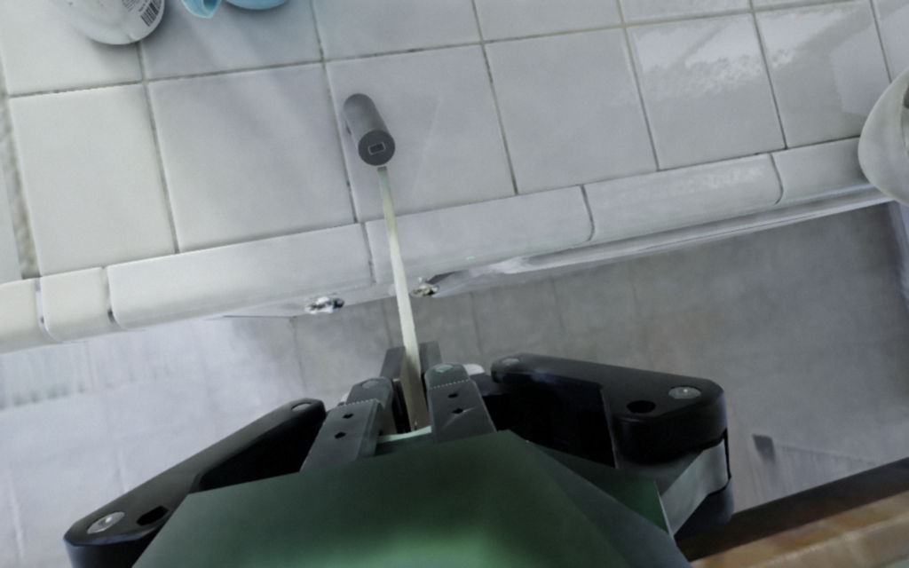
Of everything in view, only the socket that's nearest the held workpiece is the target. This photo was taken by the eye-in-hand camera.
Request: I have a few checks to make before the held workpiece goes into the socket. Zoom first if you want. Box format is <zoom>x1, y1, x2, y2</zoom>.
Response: <zoom>320, 120, 420, 220</zoom>
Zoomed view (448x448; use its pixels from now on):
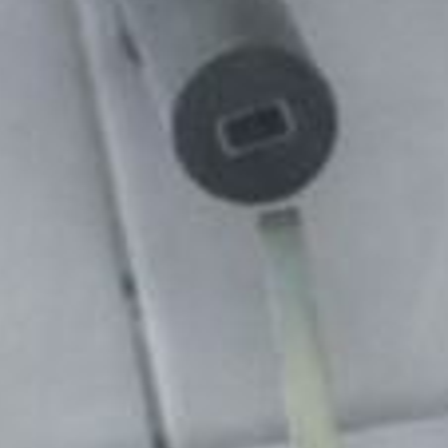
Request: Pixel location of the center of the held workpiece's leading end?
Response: [278, 214]
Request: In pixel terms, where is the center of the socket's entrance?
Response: [255, 127]
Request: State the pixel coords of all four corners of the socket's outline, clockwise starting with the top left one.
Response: [219, 121], [281, 101], [292, 133], [230, 153]
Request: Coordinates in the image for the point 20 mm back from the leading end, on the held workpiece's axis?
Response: [294, 312]
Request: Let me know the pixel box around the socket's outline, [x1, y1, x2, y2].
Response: [219, 101, 292, 153]
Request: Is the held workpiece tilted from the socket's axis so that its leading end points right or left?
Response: right
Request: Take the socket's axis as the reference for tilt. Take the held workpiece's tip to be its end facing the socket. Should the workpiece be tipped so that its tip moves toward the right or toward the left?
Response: Its tip should move toward the left.
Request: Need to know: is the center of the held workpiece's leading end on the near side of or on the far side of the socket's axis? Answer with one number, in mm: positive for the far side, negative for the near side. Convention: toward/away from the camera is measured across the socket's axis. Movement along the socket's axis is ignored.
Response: 9.1
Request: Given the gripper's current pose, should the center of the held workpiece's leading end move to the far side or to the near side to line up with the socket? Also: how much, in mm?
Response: 9.1 mm to the near side
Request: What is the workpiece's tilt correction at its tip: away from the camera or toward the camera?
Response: The tip needs 6° away from the camera.
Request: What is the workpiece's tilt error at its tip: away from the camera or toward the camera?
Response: The tip is off by 6° toward the camera.
